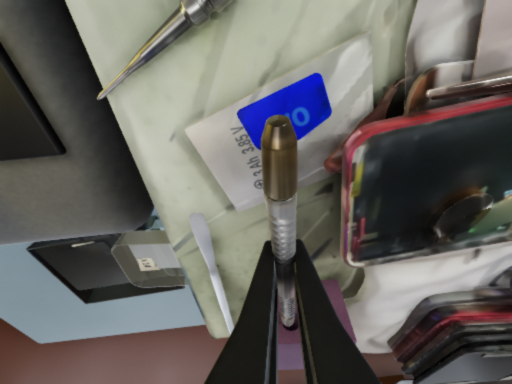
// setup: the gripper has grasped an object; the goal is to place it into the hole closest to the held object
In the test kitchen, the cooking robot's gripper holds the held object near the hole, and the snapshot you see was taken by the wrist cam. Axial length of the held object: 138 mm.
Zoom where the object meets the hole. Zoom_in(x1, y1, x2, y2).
zoom_in(230, 260, 330, 360)
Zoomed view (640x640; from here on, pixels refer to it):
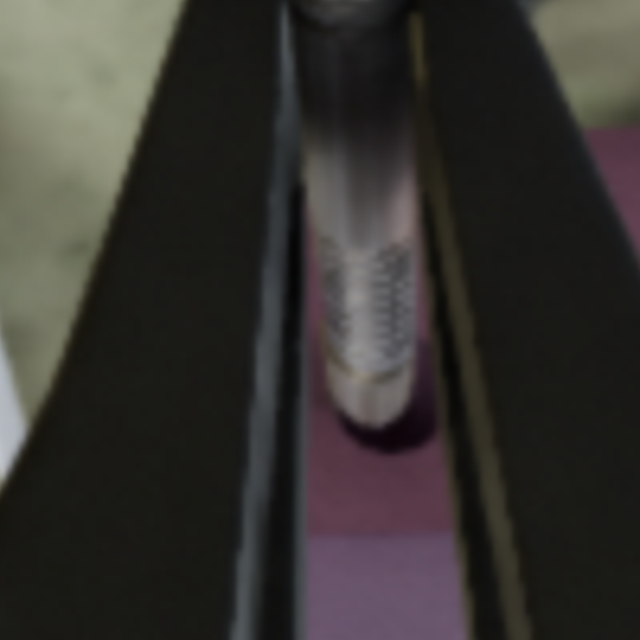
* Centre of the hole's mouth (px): [389, 388]
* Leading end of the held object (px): [371, 393]
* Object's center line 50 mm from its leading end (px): [362, 213]
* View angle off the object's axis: 13°
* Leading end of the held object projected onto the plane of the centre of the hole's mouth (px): [373, 407]

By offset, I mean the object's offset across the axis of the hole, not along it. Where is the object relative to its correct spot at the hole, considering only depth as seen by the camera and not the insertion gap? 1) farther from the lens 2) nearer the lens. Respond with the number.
2

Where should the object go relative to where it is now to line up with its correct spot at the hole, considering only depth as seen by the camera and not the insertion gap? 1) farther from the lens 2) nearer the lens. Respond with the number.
1

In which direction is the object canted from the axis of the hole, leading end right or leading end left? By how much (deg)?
Left, 1°

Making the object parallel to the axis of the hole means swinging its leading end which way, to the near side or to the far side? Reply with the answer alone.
Near side

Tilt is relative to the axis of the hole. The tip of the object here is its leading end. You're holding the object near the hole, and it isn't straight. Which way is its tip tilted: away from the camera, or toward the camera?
away
